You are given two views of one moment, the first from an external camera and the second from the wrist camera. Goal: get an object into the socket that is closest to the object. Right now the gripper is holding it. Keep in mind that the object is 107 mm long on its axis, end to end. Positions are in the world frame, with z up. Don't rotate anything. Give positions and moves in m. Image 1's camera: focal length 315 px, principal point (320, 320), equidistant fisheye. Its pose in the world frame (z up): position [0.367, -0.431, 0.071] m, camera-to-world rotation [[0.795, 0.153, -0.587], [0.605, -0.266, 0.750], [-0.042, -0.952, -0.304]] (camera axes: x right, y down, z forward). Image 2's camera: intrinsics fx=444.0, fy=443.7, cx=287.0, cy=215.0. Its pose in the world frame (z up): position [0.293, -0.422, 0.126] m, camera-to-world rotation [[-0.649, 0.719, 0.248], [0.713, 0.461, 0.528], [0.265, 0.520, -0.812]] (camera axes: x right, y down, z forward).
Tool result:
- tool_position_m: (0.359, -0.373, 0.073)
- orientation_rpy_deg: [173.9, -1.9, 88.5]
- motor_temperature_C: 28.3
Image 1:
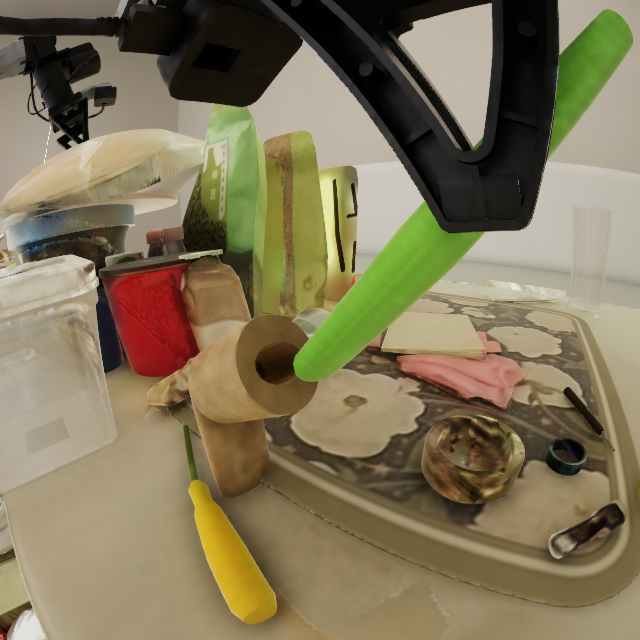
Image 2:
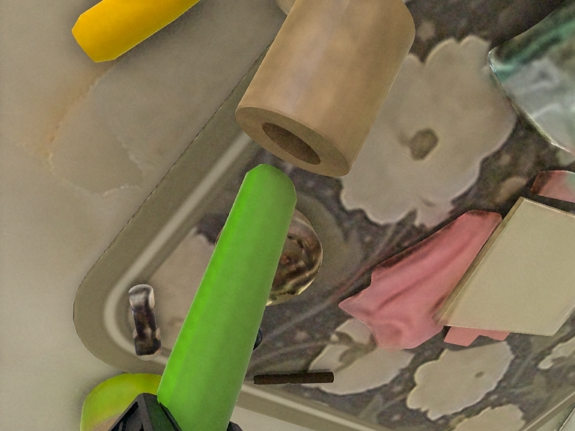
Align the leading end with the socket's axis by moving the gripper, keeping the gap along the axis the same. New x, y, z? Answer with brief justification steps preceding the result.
Now at (0.359, -0.373, 0.073)
Move by (-0.002, -0.003, 0.004)
x: 0.359 - 0.002 = 0.357
y: -0.373 - 0.003 = -0.376
z: 0.073 + 0.004 = 0.077
Final answer: (0.357, -0.376, 0.077)

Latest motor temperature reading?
28.3 C

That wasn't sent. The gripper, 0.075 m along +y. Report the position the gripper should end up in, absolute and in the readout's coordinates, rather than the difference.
(0.359, -0.298, 0.073)
